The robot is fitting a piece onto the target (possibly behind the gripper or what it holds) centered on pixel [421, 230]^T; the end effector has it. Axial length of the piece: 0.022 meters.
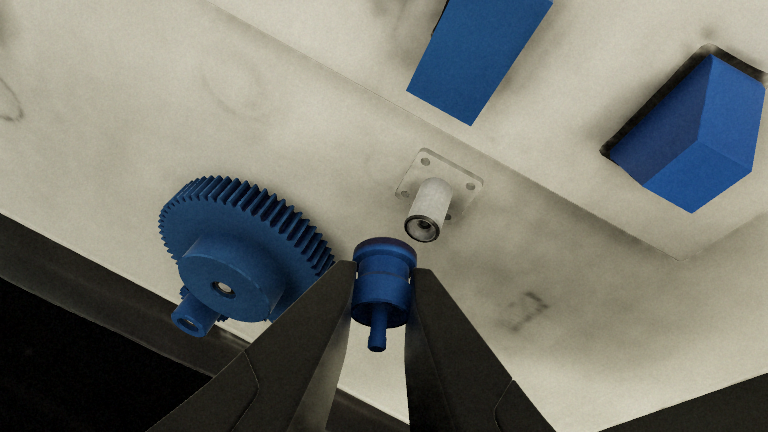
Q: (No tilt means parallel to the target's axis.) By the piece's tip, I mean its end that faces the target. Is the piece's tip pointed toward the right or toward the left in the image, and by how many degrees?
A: Toward the left, 15.3°
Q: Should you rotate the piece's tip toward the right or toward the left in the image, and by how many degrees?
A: Toward the right, 15.3°
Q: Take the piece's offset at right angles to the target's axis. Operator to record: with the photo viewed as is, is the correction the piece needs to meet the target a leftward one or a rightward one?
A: Rightward
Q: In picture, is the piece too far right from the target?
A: No
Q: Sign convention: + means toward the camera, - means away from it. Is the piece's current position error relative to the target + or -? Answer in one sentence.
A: The error is -.
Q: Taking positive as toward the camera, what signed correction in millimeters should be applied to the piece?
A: +4.4 mm
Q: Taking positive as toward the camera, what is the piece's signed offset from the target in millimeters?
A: -4.4 mm
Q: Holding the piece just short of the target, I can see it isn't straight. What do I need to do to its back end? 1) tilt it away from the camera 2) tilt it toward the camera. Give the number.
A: 2
